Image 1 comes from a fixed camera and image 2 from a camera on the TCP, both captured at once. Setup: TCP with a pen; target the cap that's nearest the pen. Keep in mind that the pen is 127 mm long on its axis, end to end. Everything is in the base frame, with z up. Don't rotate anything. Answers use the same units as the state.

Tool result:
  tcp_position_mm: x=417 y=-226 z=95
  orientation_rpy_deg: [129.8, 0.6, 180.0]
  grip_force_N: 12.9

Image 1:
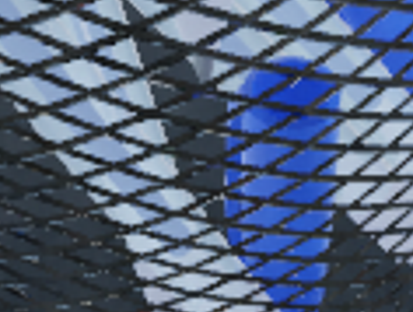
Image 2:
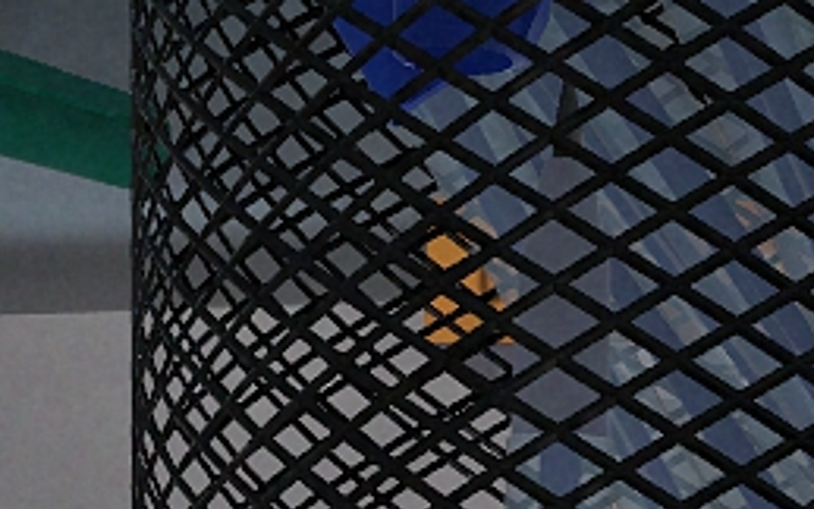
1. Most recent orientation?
[129.8, 0.6, 180.0]
